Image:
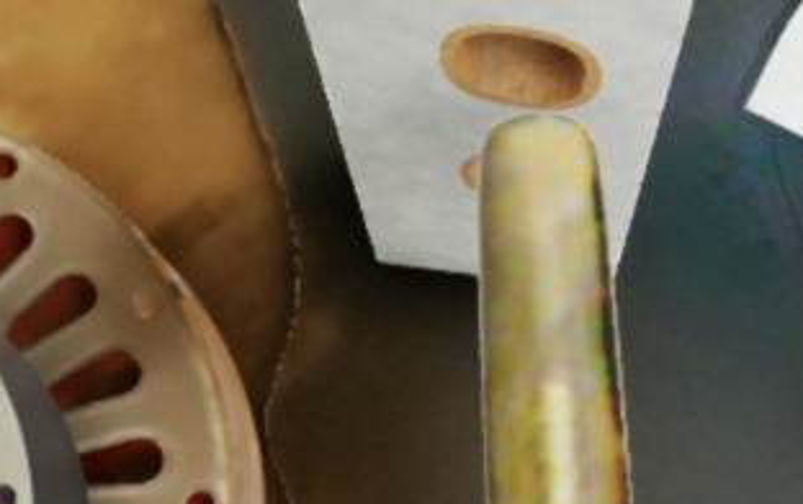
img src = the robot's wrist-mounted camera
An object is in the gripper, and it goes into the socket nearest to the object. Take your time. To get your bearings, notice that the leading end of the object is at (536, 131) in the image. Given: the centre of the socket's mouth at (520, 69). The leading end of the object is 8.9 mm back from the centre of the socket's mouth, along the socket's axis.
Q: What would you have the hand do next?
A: Swing the object's back end 9.4 deg left, pivoting on its leading end. Move the object 2.4 mm left and 4.4 mm farther from the camera. Then slide it straight in.
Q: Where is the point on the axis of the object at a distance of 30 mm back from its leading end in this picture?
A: (553, 428)
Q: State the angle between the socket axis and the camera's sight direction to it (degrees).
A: 58.8 deg
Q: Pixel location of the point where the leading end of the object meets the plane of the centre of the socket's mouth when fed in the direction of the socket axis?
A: (546, 49)
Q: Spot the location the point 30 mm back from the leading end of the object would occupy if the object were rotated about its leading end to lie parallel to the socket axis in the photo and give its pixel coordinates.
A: (501, 426)
